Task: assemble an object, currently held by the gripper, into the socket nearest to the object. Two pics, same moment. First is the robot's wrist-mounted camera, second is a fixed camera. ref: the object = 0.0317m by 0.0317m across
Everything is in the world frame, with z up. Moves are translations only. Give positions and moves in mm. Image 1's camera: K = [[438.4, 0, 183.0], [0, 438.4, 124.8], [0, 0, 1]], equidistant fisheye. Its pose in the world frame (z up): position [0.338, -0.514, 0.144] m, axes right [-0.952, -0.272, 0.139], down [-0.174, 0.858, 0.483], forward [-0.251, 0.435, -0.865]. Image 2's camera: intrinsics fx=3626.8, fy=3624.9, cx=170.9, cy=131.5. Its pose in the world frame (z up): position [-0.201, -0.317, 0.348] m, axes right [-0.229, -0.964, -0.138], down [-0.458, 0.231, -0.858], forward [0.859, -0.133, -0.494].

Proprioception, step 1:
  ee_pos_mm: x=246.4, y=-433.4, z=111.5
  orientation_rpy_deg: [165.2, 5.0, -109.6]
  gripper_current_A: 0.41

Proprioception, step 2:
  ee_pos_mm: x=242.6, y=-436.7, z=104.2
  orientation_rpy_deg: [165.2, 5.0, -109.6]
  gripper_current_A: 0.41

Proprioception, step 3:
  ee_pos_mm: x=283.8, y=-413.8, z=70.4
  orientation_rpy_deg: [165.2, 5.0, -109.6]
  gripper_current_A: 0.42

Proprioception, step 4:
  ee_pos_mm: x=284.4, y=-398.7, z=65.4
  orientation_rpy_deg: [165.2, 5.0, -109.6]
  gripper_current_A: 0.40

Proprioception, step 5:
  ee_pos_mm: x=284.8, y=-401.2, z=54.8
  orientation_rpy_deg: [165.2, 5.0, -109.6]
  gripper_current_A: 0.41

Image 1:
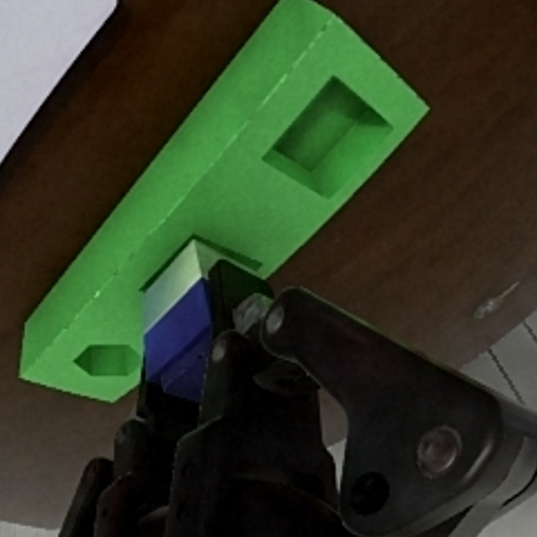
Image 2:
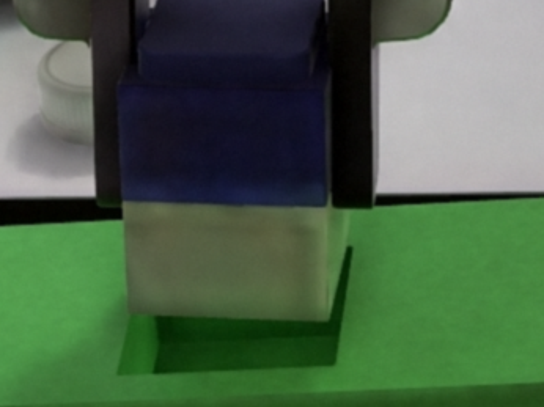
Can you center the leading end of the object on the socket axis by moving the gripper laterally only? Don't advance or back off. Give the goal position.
x=283.3, y=-399.4, z=54.8

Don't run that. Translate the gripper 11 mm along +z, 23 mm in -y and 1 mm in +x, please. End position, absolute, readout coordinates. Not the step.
x=285.8, y=-424.2, z=65.8

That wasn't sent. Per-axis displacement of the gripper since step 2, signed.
x=42.2, y=35.5, z=-49.4
